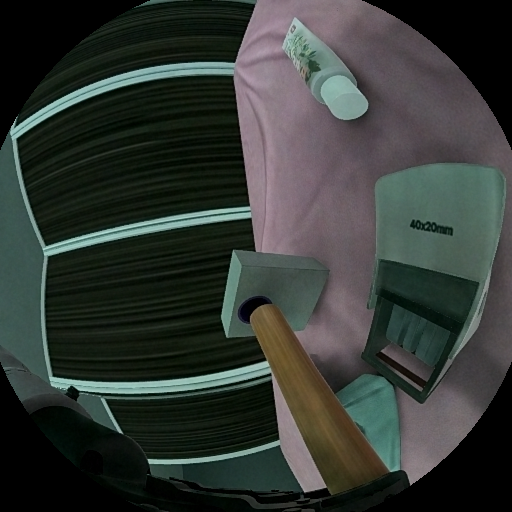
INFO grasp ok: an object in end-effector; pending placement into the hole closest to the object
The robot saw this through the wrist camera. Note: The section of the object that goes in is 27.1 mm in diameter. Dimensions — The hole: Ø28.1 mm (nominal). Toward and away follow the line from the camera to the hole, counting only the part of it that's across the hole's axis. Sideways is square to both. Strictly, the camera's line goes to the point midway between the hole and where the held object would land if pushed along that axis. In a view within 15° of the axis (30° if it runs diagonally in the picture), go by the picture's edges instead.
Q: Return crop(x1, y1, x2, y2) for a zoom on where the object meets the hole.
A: crop(180, 260, 360, 440)
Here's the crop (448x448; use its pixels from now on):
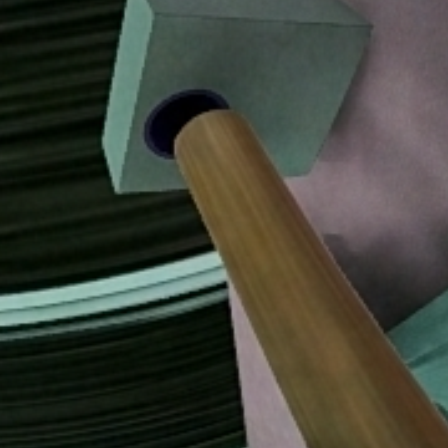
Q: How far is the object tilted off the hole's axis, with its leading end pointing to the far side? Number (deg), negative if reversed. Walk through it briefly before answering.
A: If it were straight, the object would be seen about 47° from end-on
It's seen about 47° from end-on
Its tail end leans 47 - 47 = 0°
=> 0
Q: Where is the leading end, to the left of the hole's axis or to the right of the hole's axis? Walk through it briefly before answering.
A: Leading end at [211, 138], hole at [187, 126]
Gap along the axis ≈ 12.3 mm
Pushed straight in, it lands at [199, 116]
Its miss has a component of 14.7 px right
Scale that way ≈ 2.82 px/mm
Offset = 14.7 / 2.82 = 5.2 mm
=> right
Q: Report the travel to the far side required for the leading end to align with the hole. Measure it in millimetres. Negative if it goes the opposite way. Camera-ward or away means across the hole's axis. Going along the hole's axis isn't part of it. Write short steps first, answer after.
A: Leading end at [211, 138], hole at [187, 126]
Gap along the axis ≈ 12.3 mm
Pushed straight in, it lands at [199, 116]
Its miss has a component of 3.8 px to the near side
Scale that way ≈ 2.0 px/mm
Offset = 3.8 / 2.0 = 1.9 mm
=> 1.9
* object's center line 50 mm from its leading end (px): [273, 255]
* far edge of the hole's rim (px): [200, 149]
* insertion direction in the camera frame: [-0.31, -0.41, 0.86]
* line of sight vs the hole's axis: 45 degrees
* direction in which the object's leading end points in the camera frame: [-0.29, -0.40, 0.87]
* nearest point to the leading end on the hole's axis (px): [199, 148]
